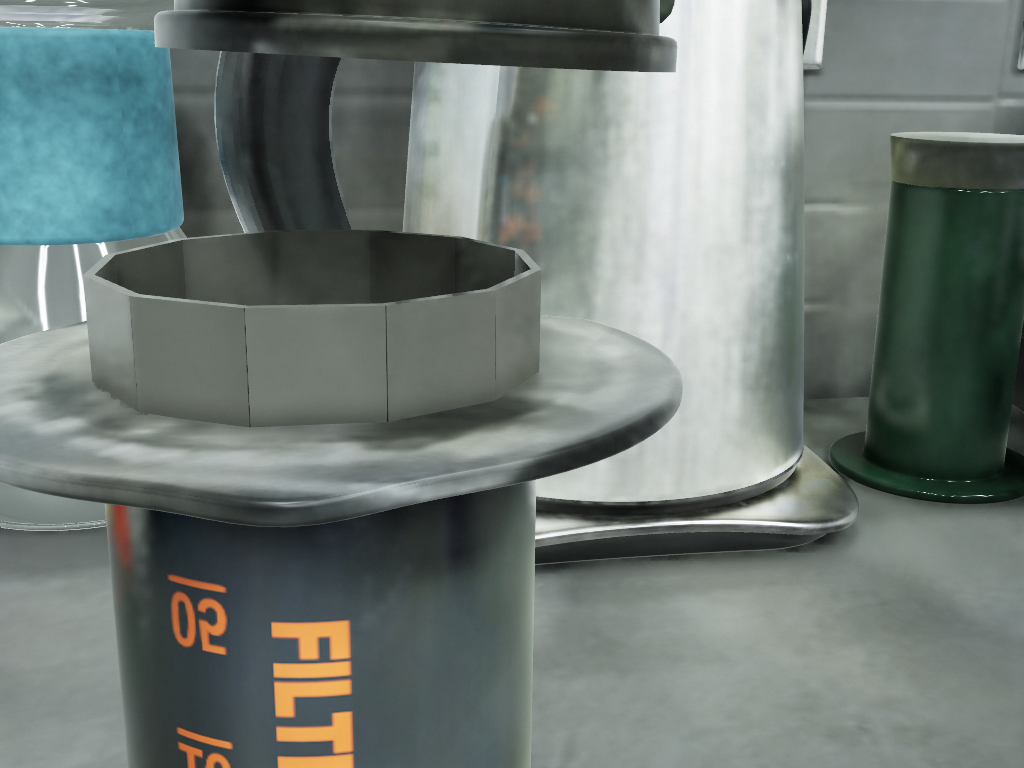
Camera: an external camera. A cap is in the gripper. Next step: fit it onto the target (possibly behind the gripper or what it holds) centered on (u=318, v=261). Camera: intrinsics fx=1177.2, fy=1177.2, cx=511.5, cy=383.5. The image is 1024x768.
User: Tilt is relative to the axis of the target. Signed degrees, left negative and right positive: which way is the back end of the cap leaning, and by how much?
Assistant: +2°
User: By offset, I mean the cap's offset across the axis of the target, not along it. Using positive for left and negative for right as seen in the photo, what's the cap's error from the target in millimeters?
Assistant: -15.1 mm
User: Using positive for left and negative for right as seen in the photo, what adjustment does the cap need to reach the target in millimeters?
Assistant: +15.1 mm
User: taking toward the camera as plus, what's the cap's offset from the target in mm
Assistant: -10.8 mm
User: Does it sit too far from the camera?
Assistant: Yes.
